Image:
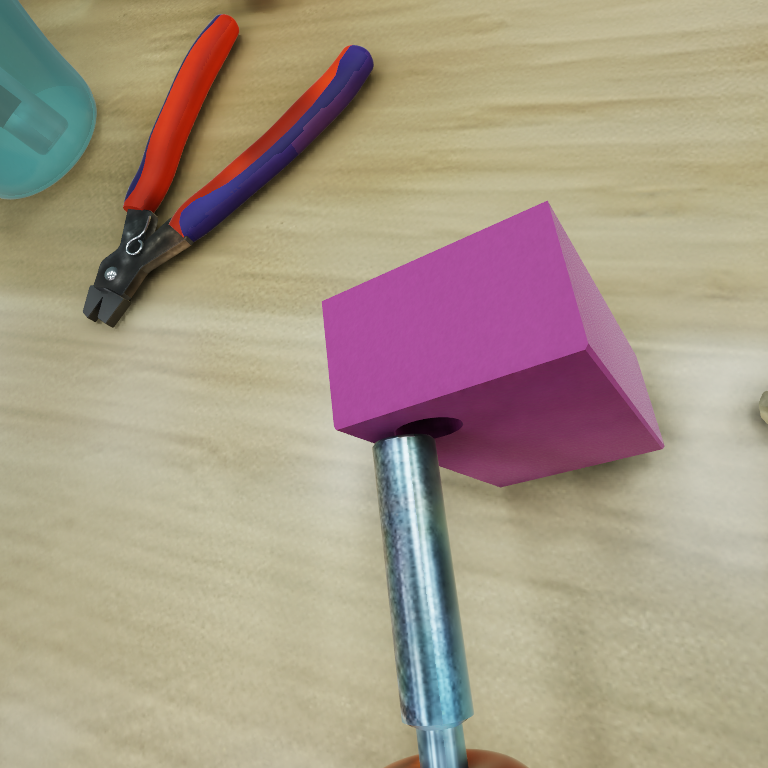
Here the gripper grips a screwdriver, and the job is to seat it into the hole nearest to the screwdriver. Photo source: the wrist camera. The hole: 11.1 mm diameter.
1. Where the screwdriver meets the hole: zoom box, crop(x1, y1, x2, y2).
crop(290, 380, 600, 690)
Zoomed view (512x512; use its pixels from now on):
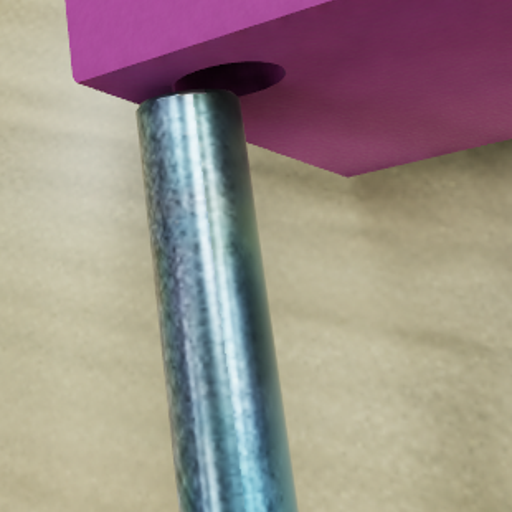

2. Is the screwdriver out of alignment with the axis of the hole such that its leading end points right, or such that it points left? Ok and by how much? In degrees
Right, 1.1 deg

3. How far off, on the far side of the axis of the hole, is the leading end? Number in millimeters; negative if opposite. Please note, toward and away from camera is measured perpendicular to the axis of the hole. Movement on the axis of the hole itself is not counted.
1.4

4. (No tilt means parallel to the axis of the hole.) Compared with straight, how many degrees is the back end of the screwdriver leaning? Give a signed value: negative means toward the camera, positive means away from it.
+3.9°

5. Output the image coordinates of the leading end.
(187, 100)

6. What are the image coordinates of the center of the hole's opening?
(228, 81)

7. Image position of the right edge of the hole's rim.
(285, 73)

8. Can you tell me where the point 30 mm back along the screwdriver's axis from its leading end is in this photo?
(228, 429)

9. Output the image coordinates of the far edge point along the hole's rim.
(230, 97)

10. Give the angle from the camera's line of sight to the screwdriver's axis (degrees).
77.3 deg

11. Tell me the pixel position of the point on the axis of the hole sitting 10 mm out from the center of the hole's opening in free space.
(245, 182)

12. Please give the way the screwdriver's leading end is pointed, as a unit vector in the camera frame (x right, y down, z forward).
[-0.11, -0.94, 0.31]

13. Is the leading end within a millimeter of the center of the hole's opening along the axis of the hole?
Yes

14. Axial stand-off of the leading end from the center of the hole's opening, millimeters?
0.9 mm

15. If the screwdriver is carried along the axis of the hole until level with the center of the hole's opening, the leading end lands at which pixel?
(185, 92)

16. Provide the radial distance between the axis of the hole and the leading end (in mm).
4.6 mm
